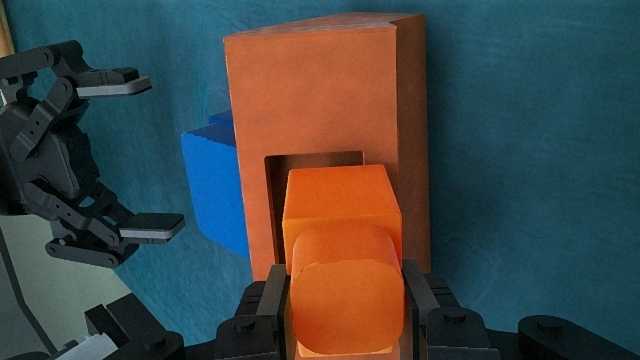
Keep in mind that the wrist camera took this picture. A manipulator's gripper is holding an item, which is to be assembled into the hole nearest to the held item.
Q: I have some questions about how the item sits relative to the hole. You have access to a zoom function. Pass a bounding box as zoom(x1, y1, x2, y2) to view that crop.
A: zoom(150, 20, 490, 360)
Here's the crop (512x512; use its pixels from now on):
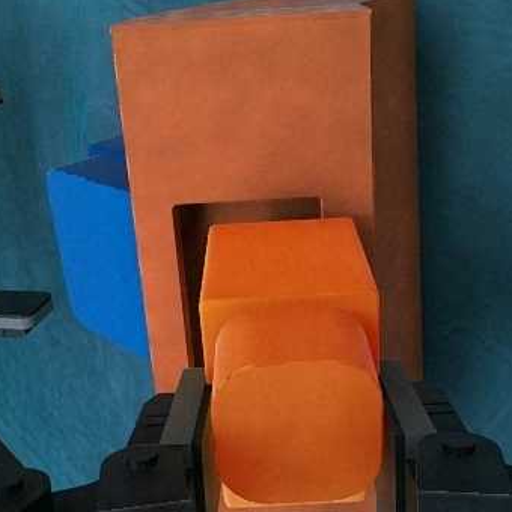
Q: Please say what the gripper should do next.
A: Swing the item's back end 2° toward the viewer, pivoting on its leading end. Shift the item 7.4 mm to the left and 1.8 mm toward the viewer. Then push it straight in.
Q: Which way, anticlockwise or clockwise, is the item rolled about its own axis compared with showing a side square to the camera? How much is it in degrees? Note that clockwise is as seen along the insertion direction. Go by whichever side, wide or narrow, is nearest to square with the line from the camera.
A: clockwise, 2°
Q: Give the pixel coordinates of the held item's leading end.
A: [286, 345]
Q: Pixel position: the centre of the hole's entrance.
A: [255, 330]
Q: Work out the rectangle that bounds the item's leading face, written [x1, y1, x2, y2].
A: [208, 216, 355, 458]
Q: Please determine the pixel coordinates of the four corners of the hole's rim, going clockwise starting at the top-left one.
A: [171, 204], [322, 196], [331, 443], [197, 449]
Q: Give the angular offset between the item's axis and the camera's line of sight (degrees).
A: 30°
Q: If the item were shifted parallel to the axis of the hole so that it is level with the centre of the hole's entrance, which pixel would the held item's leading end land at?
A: [286, 337]
